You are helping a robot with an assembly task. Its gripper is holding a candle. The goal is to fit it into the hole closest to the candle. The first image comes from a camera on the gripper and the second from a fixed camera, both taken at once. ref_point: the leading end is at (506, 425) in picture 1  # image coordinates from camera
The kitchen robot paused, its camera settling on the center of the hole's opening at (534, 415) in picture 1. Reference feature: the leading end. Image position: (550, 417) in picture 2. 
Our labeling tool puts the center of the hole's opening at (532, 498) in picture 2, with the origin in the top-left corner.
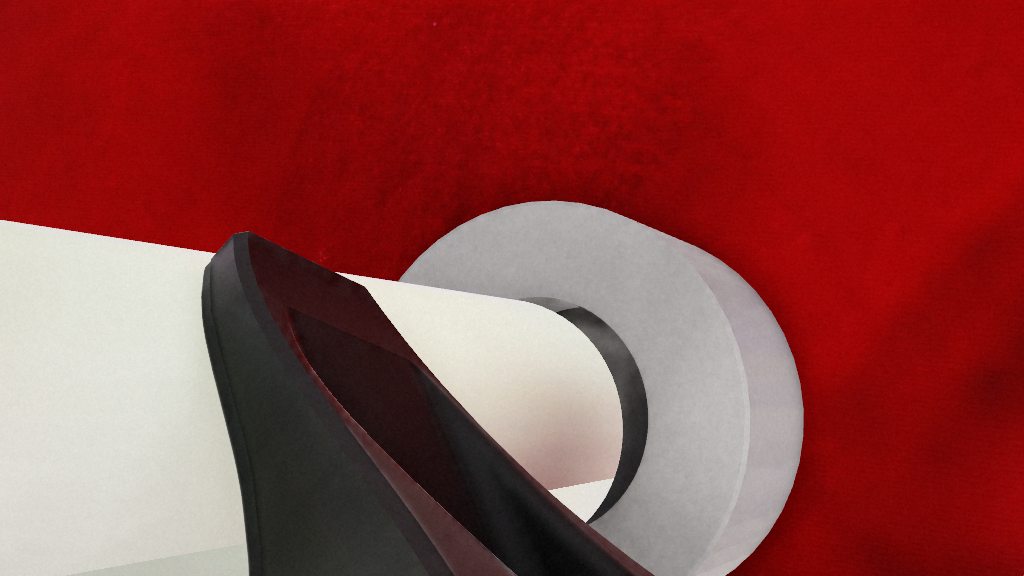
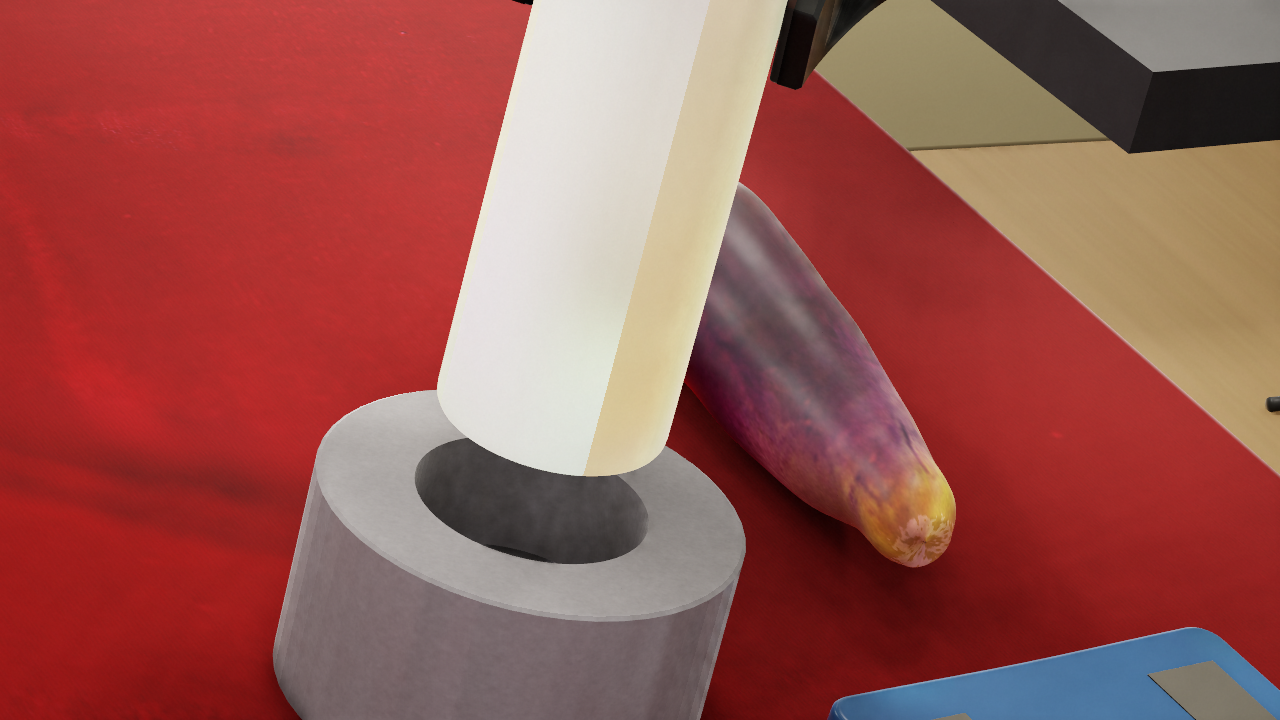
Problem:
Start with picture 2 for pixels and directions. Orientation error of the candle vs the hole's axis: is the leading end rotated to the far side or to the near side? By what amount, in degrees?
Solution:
0.6° to the near side
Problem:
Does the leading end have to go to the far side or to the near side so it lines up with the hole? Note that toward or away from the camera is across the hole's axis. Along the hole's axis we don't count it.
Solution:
near side
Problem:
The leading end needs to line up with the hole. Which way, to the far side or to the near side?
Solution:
near side
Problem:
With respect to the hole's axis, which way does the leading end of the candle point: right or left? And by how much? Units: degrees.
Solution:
0.6° left
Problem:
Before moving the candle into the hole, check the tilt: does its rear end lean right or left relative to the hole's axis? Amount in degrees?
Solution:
0.6° right
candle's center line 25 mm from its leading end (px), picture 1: (442, 429)
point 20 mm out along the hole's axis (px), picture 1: (490, 416)
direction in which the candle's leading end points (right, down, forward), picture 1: [0.44, 0.08, 0.89]
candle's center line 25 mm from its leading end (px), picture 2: (578, 311)
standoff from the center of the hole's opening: 17.7 mm
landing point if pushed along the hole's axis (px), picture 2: (532, 491)
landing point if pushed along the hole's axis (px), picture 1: (545, 424)
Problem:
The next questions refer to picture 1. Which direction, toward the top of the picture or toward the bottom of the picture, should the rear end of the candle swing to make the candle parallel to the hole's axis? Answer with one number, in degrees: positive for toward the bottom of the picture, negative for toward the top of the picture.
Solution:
-0.8
